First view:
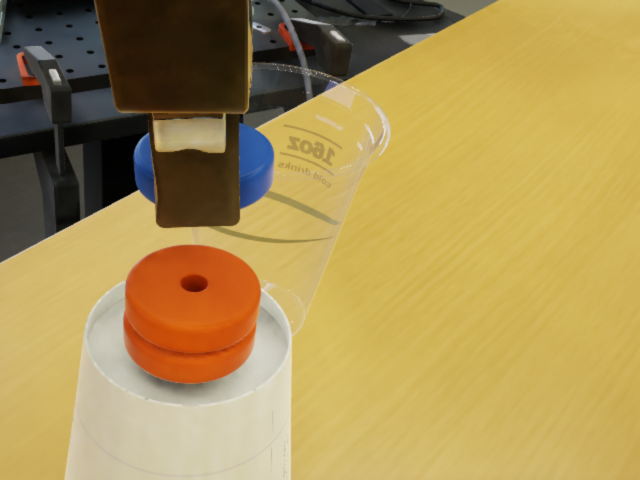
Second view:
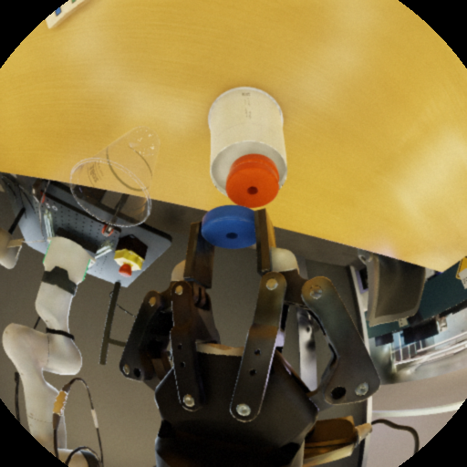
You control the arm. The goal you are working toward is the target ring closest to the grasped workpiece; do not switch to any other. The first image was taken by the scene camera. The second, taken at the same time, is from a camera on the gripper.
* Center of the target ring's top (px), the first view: (194,282)
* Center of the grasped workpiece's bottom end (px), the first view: (205,179)
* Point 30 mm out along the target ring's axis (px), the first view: (200,192)
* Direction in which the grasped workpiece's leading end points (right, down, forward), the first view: [-0.05, 0.82, 0.58]
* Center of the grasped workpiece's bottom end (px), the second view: (232,222)
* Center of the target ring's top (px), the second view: (252,190)
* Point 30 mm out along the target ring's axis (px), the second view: (254,225)
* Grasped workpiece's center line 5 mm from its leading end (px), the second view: (232,229)
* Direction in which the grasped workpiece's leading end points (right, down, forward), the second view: [0.02, -0.86, 0.51]
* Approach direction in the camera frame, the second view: [0.02, -0.82, 0.58]
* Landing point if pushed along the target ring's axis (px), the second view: (233,194)
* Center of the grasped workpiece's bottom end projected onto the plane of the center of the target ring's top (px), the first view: (200,252)
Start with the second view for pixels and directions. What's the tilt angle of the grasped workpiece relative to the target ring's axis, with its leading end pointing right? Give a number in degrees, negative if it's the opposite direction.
-0.2
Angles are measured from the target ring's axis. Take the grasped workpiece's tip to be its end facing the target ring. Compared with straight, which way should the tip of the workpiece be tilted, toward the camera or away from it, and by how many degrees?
Away from the camera, 4.9°
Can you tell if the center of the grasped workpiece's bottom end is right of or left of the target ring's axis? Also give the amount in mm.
Left, 13 mm
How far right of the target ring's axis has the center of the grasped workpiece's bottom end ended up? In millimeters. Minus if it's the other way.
-13
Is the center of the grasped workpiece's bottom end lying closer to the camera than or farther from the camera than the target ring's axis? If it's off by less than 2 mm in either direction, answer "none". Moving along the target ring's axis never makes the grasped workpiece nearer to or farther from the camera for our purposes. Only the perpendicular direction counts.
Farther
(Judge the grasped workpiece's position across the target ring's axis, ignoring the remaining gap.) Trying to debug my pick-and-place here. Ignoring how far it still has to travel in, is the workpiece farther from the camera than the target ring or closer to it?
Farther
